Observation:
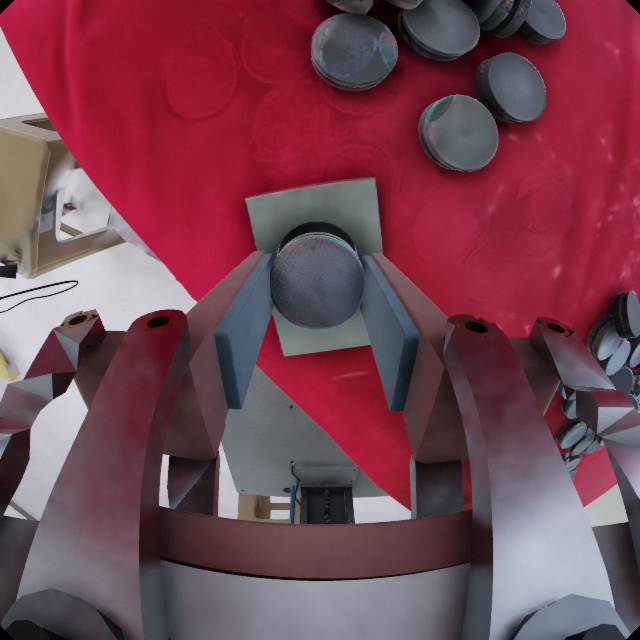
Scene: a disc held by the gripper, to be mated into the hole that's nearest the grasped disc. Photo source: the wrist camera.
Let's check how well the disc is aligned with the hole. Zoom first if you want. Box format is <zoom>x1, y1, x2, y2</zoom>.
<zoom>200, 190, 370, 360</zoom>
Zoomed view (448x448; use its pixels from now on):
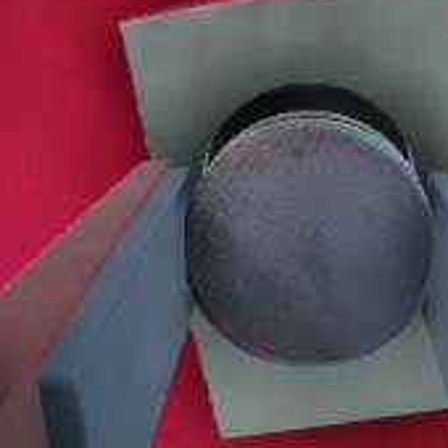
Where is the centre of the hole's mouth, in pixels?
(308, 188)
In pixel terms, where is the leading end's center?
(309, 225)
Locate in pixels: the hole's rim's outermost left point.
(201, 191)
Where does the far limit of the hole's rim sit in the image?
(311, 285)
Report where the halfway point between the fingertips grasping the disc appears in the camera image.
(309, 237)
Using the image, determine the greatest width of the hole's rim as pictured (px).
214
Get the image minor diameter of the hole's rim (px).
201
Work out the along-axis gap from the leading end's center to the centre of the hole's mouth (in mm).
15
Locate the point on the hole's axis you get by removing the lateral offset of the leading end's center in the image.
(309, 221)
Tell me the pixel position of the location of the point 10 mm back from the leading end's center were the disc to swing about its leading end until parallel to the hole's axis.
(310, 253)
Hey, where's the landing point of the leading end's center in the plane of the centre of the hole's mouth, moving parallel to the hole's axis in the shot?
(308, 192)
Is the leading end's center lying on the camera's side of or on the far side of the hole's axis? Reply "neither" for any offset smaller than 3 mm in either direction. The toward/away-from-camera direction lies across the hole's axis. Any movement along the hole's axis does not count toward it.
neither
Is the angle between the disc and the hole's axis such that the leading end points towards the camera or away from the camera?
away
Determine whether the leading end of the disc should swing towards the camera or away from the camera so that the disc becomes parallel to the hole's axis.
towards
